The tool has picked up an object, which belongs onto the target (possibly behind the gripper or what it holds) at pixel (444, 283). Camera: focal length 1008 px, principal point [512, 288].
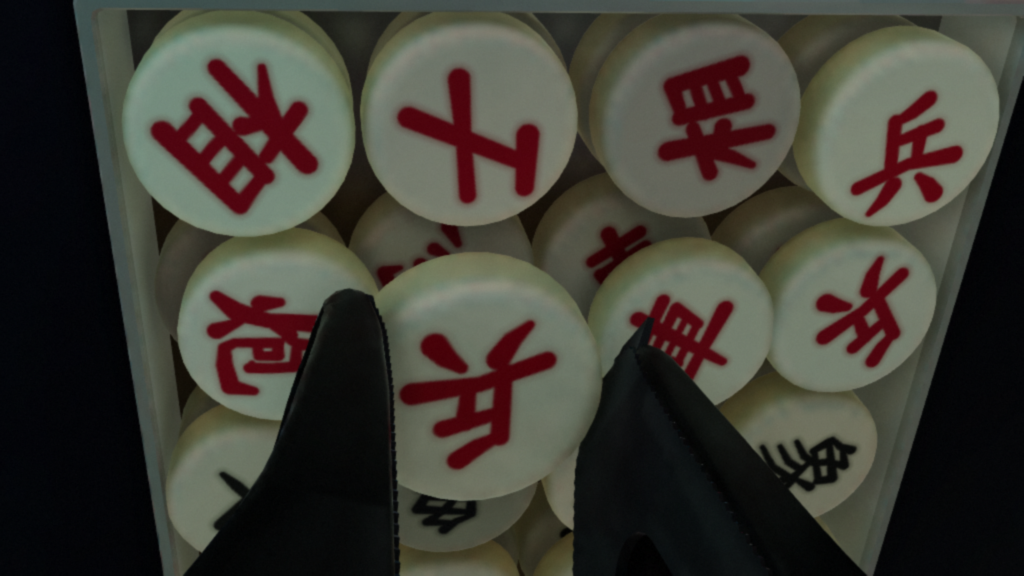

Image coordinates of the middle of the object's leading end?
[467, 358]

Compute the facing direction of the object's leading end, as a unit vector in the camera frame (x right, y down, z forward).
[-0.17, -0.42, 0.89]

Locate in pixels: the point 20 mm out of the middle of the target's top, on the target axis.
[463, 360]

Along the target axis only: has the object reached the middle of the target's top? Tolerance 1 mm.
no

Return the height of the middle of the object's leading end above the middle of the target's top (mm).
32 mm

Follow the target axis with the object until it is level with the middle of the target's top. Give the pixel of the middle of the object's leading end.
[435, 231]

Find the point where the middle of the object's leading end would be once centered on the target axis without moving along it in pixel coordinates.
[477, 417]

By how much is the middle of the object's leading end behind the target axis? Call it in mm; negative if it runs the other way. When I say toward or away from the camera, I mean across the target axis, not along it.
-8

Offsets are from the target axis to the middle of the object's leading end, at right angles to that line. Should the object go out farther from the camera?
Yes

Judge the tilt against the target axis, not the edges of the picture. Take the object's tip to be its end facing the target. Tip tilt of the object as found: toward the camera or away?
As found, the tip is tilted 4° away from the camera.
